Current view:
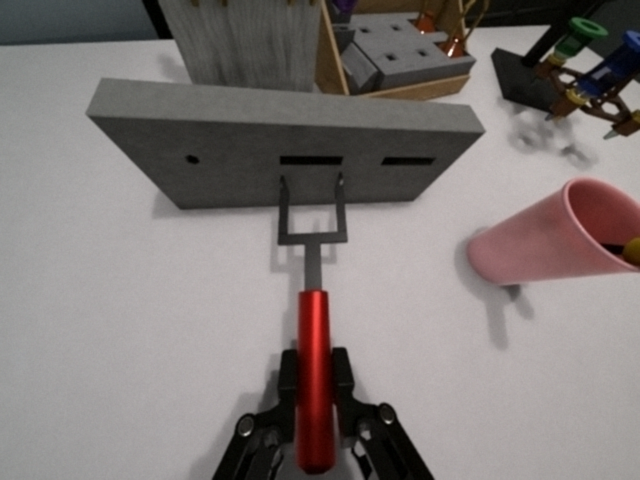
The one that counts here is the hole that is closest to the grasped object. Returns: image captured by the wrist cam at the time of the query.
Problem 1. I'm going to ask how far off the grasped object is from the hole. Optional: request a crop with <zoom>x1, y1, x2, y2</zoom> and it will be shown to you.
<zoom>140, 80, 510, 450</zoom>
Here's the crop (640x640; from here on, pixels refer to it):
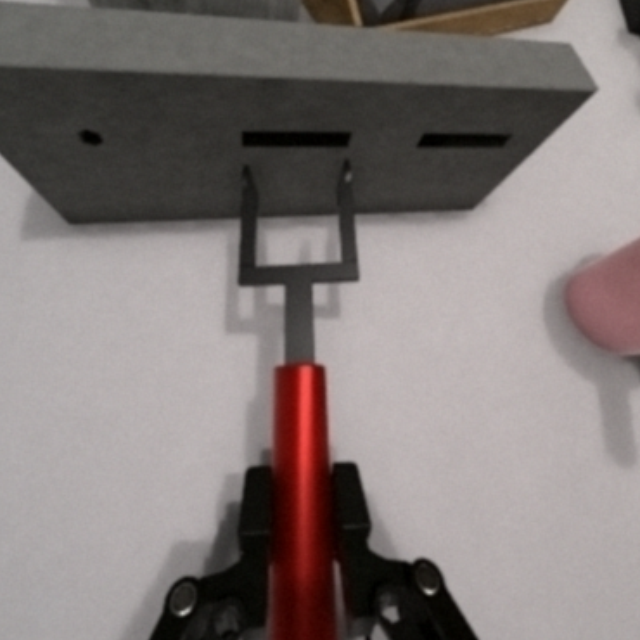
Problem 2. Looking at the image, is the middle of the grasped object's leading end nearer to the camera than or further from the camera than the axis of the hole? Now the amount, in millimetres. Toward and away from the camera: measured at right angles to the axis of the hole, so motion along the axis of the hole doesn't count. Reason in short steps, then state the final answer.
Leading end at [296, 163], hole at [297, 139]
Gap along the axis ≈ 7.2 mm
Pushed straight in, it lands at [294, 150]
Its miss has a component of 10.1 px further from the camera
Scale that way ≈ 1.76 px/mm
Offset = 10.1 / 1.76 = 5.7 mm
=> Further, 5.7 mm
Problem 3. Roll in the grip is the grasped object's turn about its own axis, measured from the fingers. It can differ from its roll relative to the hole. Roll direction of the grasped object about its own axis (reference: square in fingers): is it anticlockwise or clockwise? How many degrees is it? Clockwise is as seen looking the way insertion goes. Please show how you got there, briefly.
Across its leading end, its midline runs from [244, 166] to [349, 160]
Square in the fingers, that would run from [243, 161] to [348, 165]
So it's rolled about 8° anticlockwise
=> Anticlockwise, 8°
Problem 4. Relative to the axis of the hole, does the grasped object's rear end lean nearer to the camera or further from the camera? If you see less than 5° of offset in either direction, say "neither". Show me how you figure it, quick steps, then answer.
If it were straight, the grasped object would be seen about 50° from end-on
It's seen about 51° from end-on
Its rear end leans 51 - 50 = 1° further from the camera, so its leading end points nearer to the camera
=> neither
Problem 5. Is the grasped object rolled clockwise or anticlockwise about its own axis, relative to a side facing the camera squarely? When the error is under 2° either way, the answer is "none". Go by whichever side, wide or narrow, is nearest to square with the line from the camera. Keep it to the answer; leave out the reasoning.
Anticlockwise
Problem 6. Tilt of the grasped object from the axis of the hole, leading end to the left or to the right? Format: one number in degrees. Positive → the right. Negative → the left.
+6
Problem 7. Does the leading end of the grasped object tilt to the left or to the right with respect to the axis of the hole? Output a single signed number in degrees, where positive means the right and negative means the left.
+6
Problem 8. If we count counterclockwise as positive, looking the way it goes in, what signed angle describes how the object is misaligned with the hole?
11°
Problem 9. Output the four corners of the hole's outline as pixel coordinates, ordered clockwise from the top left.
[241, 130], [352, 132], [347, 147], [242, 147]
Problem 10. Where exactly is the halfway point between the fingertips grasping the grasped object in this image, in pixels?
[301, 487]
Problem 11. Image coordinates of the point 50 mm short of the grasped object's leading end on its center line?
[298, 275]
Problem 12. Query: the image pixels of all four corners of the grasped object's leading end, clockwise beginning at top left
[243, 163], [349, 157], [348, 164], [245, 170]
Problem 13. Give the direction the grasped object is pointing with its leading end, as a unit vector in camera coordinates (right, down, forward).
[-0.03, -0.94, 0.35]
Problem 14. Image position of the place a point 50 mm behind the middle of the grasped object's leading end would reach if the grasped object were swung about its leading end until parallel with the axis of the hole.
[312, 273]
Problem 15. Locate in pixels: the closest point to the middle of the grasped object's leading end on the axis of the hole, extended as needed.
[299, 153]
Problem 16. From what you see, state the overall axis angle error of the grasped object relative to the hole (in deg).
6°
